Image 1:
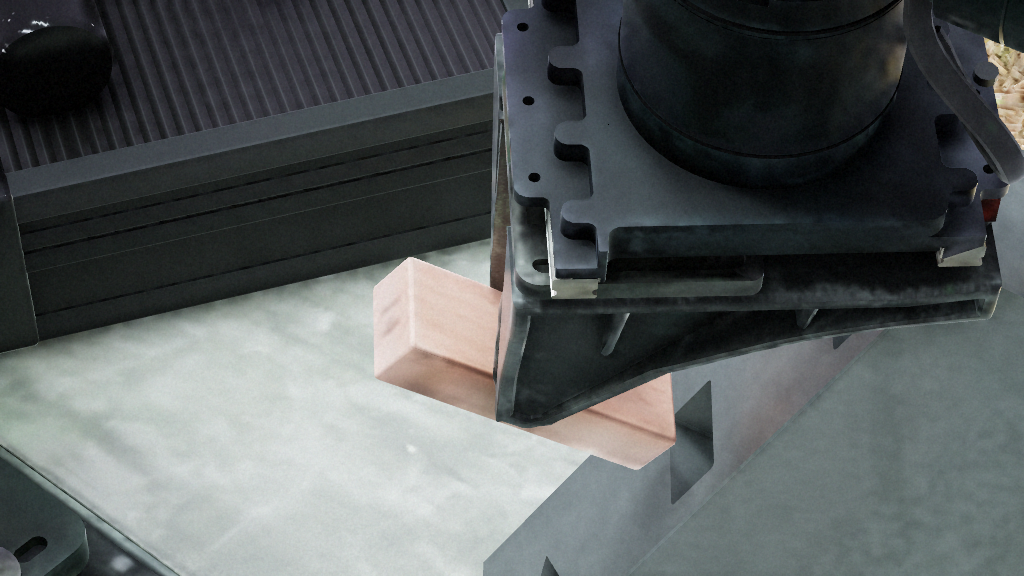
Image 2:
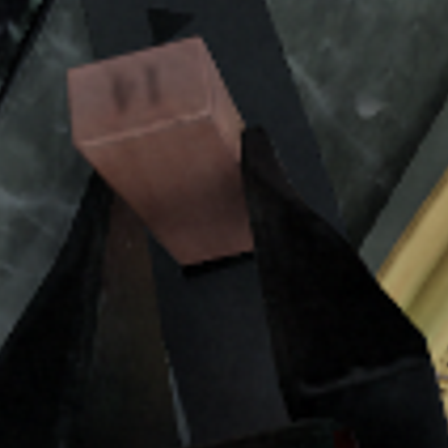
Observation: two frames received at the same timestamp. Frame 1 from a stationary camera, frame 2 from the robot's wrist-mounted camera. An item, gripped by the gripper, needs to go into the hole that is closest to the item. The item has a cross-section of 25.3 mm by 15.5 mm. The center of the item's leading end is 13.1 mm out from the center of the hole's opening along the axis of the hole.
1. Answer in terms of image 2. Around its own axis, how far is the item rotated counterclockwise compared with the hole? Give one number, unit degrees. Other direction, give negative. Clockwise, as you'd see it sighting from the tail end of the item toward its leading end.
-6
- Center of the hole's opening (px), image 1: (691, 442)

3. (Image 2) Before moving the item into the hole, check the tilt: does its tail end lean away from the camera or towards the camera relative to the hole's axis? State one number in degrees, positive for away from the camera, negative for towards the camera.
-4
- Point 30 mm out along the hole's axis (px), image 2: (215, 179)
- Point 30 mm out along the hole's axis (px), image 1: (586, 396)
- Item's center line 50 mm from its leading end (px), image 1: (483, 350)
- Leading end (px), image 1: (654, 412)
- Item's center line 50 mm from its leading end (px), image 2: (173, 145)
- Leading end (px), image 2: (227, 224)
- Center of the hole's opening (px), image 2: (226, 232)

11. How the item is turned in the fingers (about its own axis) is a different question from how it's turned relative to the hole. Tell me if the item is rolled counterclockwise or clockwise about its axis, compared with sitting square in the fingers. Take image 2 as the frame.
Clockwise
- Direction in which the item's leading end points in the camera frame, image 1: [0.81, 0.31, 0.50]
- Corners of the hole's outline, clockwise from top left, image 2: (163, 216), (270, 186), (291, 249), (180, 280)
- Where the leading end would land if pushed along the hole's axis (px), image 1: (700, 432)

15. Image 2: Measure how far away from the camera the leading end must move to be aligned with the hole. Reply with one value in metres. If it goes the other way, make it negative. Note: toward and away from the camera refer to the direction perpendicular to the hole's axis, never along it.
0.0037

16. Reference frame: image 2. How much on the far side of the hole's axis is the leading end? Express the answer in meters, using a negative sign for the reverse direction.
-0.0037
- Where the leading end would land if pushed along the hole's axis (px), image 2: (231, 246)

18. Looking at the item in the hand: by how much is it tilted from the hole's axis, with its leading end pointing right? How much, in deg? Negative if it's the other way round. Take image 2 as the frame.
8

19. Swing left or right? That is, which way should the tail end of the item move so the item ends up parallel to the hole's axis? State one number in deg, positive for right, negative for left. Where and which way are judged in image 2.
8
